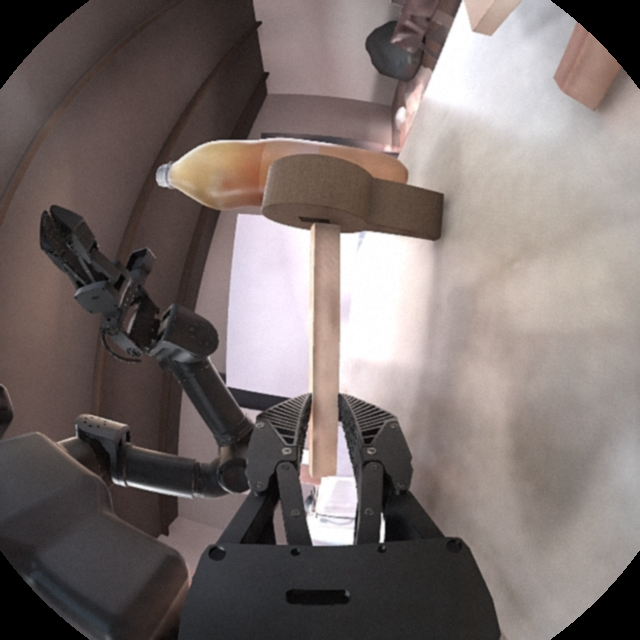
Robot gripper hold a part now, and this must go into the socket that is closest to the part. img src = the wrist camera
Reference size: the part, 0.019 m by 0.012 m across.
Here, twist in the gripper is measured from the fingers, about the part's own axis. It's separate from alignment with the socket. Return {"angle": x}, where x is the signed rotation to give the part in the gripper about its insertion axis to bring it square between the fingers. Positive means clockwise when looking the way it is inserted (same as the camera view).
{"angle": -15}

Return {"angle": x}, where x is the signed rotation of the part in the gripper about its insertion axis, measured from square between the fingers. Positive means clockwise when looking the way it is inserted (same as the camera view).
{"angle": 15}

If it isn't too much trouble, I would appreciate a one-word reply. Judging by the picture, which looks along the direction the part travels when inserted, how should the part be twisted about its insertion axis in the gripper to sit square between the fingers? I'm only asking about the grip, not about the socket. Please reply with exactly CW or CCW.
CCW

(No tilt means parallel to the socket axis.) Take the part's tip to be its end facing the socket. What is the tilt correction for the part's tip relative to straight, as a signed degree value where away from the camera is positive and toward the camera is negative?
-9°

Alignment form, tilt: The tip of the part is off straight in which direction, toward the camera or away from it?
The tip is off straight by 9° away from the camera.

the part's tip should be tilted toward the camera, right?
yes

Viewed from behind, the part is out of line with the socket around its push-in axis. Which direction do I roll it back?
Counterclockwise

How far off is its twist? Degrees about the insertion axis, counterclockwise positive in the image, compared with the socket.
-21

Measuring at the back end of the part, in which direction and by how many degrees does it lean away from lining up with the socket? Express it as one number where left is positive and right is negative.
-7°

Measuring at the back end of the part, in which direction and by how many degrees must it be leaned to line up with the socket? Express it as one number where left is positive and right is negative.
+7°

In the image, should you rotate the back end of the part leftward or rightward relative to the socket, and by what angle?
Leftward, 7°

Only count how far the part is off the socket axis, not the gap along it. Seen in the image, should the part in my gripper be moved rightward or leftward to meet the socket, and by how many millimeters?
Leftward, 8.1 mm

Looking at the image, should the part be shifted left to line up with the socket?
Yes

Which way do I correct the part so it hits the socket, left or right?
left
